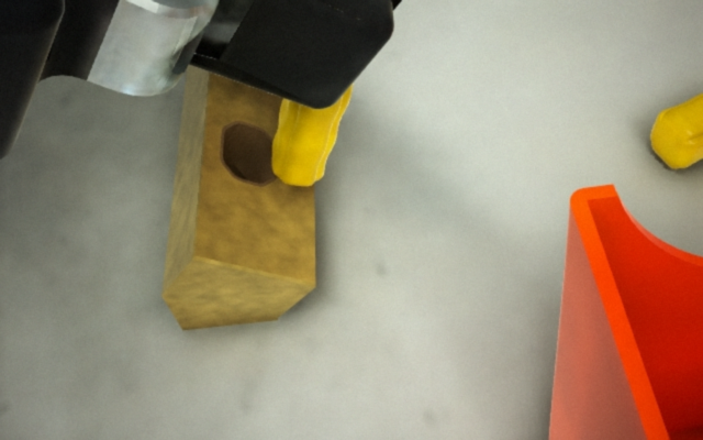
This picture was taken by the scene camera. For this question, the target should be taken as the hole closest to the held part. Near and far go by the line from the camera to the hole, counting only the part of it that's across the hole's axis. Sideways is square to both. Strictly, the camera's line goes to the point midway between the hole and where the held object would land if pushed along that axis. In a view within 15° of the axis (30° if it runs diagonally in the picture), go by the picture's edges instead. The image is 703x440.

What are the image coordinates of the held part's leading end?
[295, 165]
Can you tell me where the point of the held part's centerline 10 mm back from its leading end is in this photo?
[304, 135]
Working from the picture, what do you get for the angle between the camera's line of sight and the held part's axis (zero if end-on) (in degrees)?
38
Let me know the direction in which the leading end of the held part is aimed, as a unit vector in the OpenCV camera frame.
[-0.23, 0.53, 0.82]
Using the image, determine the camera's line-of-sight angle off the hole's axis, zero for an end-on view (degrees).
42
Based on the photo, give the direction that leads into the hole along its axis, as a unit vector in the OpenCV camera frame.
[-0.52, 0.46, 0.72]
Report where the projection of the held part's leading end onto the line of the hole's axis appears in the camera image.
[256, 144]
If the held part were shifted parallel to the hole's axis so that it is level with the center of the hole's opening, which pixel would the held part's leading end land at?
[288, 173]
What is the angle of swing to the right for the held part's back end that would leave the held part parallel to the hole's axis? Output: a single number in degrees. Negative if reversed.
16
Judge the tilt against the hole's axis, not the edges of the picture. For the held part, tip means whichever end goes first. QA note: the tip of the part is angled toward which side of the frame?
Right
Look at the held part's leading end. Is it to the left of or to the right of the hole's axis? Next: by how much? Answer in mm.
9 mm right
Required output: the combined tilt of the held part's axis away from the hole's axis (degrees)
18
